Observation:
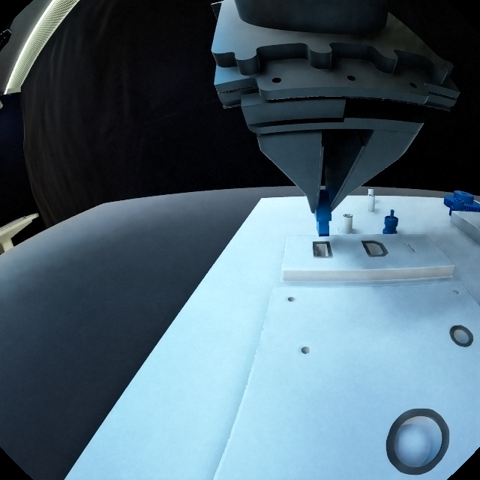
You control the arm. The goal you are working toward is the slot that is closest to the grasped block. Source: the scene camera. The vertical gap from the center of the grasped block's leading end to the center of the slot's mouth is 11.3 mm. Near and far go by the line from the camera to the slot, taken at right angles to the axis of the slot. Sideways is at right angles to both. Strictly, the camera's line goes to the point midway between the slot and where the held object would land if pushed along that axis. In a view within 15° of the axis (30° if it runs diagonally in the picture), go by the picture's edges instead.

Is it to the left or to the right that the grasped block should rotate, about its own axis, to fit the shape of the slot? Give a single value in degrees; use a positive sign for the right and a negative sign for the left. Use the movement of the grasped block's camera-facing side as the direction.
-2
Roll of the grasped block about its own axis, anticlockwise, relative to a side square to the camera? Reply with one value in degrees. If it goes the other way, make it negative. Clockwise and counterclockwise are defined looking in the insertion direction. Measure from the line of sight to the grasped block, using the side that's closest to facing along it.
6
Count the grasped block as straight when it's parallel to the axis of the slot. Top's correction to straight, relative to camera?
5° toward the camera.
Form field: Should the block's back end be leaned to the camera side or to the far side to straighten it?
The back end should be leaned 5° to the camera side.
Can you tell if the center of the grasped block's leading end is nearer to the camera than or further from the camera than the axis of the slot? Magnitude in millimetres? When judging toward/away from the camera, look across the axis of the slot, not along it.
further, 2.1 mm
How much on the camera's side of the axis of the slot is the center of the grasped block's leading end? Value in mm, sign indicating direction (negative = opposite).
-2.1
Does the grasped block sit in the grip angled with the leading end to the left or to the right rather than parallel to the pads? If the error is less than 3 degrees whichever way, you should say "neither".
neither
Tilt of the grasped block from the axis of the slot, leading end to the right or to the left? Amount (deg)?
right, 2 degrees
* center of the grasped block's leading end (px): [322, 231]
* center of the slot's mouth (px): [322, 249]
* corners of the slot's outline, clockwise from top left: [315, 242], [326, 242], [328, 256], [317, 256]
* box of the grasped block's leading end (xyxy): [316, 227, 329, 236]
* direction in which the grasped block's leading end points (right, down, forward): [0.13, 0.94, 0.31]
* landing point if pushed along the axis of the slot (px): [322, 247]
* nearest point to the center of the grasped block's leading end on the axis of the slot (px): [322, 233]
